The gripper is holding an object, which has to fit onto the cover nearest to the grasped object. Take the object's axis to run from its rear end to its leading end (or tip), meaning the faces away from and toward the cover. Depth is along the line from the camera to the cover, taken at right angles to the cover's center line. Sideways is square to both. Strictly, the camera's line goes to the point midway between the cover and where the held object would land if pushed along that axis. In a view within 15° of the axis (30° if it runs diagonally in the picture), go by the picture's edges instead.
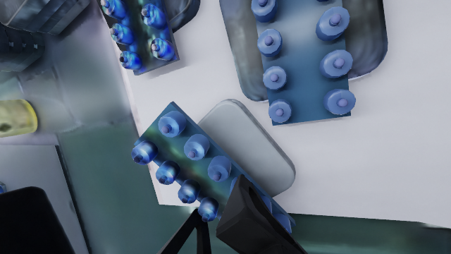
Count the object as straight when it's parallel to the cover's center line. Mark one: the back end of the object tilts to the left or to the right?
right

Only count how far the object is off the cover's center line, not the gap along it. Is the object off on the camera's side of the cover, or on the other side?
the other side

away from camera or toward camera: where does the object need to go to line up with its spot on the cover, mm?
toward camera, 4.2 mm

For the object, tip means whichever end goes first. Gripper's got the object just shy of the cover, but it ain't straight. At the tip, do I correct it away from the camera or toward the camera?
Away

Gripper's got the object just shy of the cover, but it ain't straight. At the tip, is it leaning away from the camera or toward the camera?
Toward

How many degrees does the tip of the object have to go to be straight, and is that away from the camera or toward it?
3°, away from the camera
